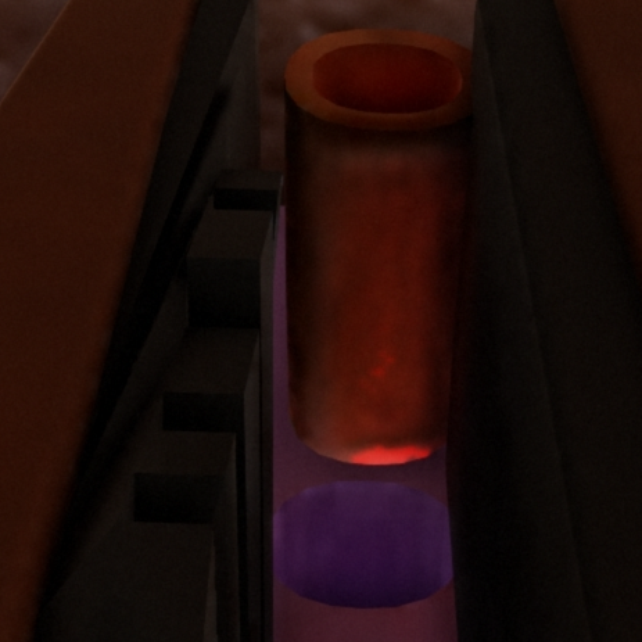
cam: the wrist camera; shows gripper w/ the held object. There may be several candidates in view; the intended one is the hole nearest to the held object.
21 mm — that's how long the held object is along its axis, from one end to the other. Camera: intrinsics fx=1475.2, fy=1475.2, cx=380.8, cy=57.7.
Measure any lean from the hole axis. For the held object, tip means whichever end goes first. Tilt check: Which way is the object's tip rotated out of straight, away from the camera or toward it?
The tip is rotated 8° away from the camera.

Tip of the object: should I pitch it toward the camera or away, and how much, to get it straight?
Toward, 8°

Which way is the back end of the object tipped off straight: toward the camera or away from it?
The back end is tipped toward the camera.
